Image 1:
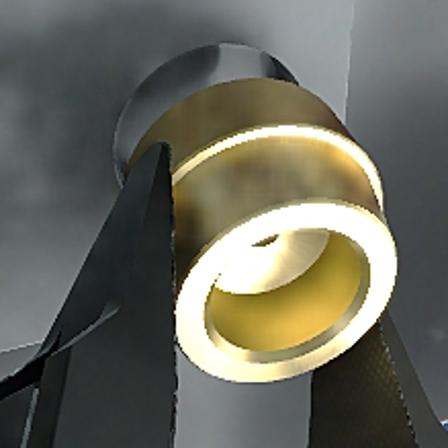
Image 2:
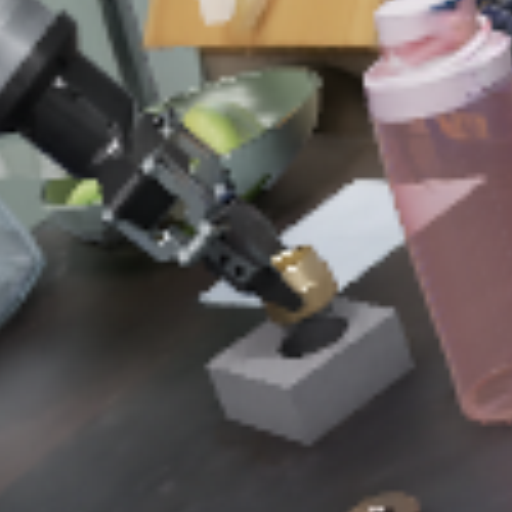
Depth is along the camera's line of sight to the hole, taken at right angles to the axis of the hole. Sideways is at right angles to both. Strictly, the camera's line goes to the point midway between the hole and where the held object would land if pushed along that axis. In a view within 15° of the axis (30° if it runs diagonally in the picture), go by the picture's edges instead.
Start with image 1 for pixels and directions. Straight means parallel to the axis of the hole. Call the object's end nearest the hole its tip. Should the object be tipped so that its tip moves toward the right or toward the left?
Its tip should move toward the left.
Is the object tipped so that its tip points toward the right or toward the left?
Its tip points toward the right.
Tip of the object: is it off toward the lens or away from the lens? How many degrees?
Toward the lens, 2.2°
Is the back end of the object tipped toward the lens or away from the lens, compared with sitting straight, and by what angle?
Away from the lens, 2.2°
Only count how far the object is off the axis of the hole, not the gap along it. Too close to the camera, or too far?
Too close.
